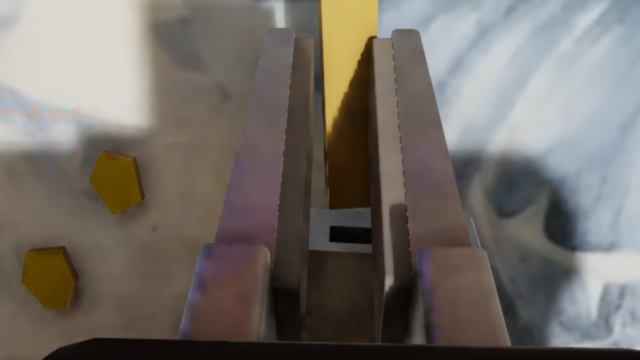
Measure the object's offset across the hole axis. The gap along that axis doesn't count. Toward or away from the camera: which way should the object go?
Toward the camera

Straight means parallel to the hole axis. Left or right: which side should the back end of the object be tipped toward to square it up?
Right

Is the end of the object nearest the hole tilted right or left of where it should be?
right

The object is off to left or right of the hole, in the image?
Left

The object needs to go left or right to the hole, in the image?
Right

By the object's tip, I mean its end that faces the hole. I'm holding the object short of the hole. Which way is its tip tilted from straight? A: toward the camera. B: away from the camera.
A

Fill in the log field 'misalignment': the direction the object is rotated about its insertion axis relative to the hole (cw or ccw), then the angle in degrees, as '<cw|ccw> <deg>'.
ccw 12

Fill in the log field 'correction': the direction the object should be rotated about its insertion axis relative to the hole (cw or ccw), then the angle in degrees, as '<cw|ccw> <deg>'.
cw 12

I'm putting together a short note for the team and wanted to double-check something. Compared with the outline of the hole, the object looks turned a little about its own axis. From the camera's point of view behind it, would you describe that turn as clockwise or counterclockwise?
Counterclockwise

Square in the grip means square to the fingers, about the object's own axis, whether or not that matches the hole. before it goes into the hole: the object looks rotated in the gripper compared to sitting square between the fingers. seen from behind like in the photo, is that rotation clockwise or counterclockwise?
counterclockwise
